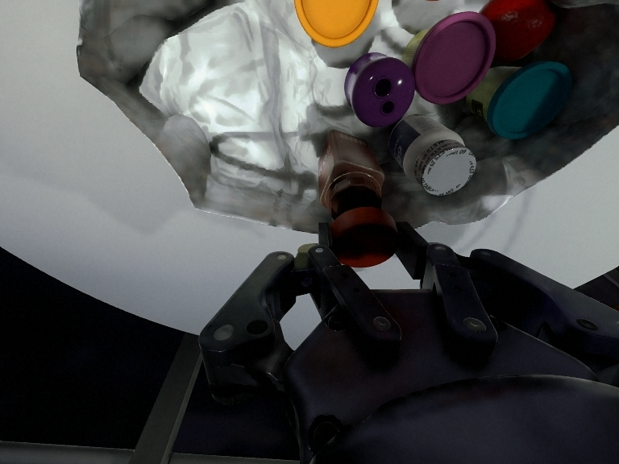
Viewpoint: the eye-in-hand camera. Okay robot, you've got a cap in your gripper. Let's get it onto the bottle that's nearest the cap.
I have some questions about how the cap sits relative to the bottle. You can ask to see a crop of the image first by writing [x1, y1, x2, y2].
[290, 150, 410, 270]
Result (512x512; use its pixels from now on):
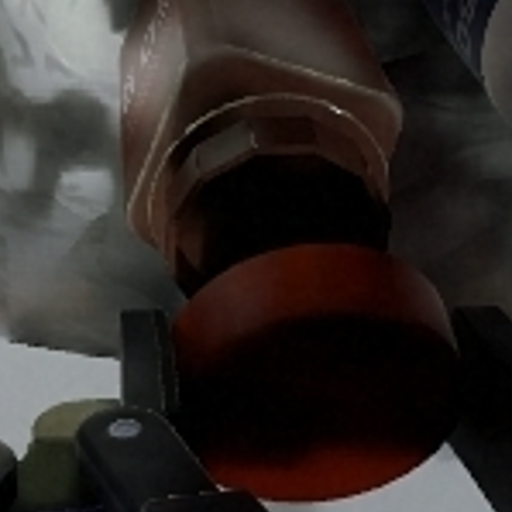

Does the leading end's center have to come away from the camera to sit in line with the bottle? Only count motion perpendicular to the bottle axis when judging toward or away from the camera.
no

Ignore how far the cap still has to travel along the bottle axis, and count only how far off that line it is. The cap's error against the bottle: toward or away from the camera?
Away

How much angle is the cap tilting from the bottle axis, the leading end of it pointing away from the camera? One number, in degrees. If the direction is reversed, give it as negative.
-5

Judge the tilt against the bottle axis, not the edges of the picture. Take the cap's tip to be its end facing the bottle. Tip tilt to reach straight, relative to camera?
5° away from the camera.

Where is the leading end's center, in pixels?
[304, 350]

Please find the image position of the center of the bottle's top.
[277, 245]

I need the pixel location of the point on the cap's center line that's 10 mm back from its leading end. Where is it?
[314, 396]

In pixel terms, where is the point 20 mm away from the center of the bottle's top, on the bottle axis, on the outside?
[295, 316]

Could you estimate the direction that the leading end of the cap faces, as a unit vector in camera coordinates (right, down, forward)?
[0.01, -0.69, 0.72]

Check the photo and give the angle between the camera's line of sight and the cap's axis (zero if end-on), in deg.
45

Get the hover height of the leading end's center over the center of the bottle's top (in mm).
19.4

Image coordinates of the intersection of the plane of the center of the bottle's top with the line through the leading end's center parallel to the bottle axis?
[286, 280]

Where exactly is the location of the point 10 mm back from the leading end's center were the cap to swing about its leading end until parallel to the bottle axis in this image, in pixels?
[314, 392]
